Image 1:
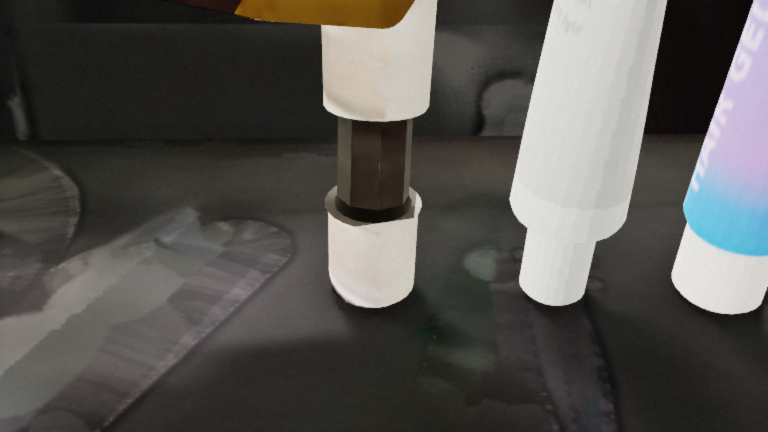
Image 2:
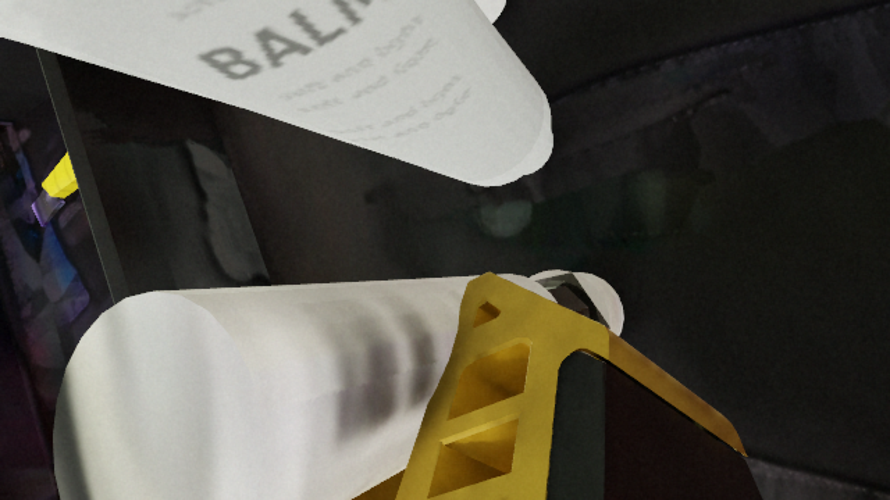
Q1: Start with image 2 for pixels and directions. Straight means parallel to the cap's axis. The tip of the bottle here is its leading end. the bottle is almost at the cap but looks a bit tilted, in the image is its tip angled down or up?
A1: its tip is angled up.
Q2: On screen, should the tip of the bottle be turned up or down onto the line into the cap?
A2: down
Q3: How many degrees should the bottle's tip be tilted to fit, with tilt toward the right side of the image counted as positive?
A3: -8.2°
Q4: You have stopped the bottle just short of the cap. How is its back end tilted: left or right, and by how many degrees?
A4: Left, 8.2°
